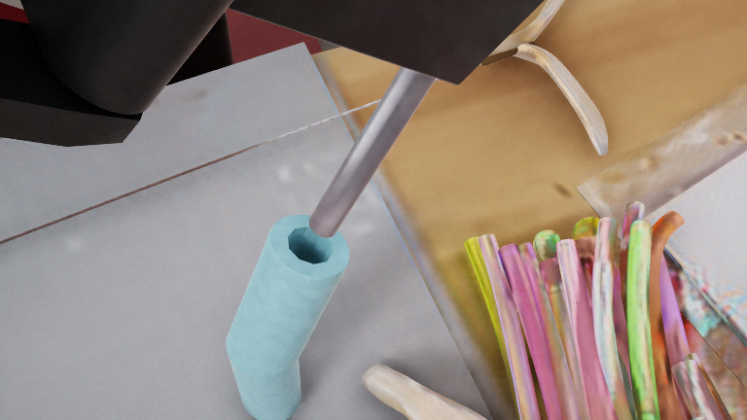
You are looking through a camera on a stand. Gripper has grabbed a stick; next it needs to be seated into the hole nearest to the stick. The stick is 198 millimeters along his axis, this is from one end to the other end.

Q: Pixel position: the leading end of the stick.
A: (322, 226)
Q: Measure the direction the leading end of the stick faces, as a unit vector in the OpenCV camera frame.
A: [-0.42, 0.62, 0.67]
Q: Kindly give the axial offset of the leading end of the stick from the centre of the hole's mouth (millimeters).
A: 11.1 mm
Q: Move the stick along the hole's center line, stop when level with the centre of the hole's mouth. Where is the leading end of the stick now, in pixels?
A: (307, 257)
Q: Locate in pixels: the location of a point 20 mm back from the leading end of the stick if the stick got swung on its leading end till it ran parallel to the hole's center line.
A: (351, 163)
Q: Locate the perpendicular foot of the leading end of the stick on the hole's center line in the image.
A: (324, 214)
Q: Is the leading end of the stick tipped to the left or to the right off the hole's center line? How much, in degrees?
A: left, 5 degrees
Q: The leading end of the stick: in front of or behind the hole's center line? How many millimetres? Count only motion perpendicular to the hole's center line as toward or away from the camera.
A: in front, 4.1 mm
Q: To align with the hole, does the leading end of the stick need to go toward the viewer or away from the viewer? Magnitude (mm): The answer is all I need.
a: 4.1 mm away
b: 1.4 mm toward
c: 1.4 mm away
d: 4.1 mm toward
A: a
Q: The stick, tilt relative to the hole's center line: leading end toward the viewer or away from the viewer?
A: away
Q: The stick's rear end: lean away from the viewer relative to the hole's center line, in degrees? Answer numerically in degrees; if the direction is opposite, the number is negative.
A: -2
